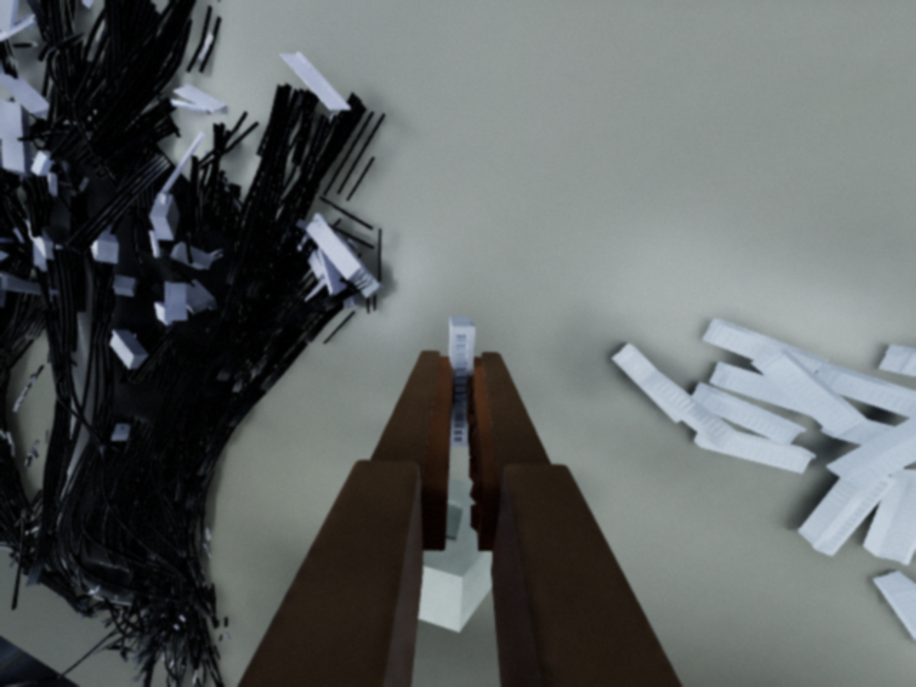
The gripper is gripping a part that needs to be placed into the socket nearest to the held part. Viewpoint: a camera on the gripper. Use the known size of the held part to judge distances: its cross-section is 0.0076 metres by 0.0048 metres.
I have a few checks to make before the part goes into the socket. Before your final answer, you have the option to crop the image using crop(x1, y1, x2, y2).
crop(260, 270, 590, 600)
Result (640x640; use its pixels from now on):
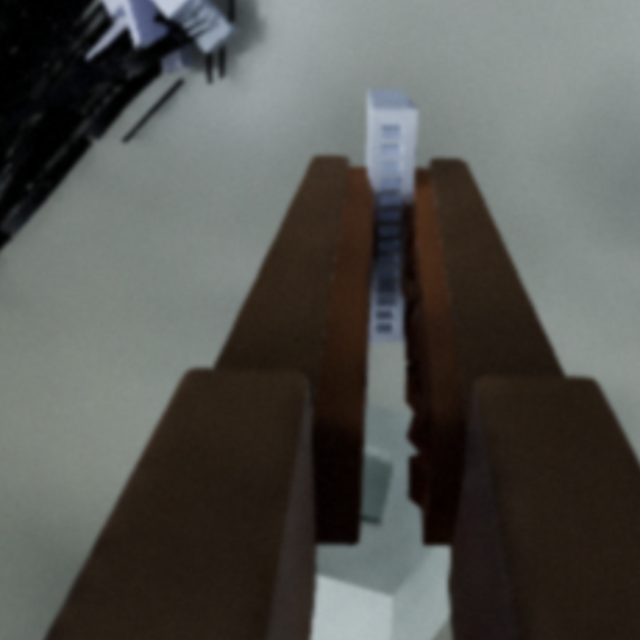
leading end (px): (383, 322)
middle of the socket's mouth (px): (361, 480)
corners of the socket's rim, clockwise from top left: (345, 441), (397, 453), (380, 525), (322, 510)
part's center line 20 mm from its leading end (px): (388, 188)
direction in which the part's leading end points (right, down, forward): [-0.03, 0.91, 0.41]
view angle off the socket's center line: 33°
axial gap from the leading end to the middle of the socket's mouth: 3.3 cm
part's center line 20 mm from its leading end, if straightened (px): (388, 189)
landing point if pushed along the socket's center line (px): (378, 484)
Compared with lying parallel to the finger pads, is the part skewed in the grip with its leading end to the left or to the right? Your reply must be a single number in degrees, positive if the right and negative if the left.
0
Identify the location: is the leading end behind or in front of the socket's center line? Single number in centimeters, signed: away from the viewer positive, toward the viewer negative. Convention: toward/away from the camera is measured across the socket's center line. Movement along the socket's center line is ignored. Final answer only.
-0.1
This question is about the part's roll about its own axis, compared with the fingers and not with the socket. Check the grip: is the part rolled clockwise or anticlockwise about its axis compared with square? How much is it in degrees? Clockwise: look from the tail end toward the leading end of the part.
5° anticlockwise
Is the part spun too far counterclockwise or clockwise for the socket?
Counterclockwise
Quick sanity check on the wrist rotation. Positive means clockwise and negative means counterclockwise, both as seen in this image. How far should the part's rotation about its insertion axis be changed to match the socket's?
18°
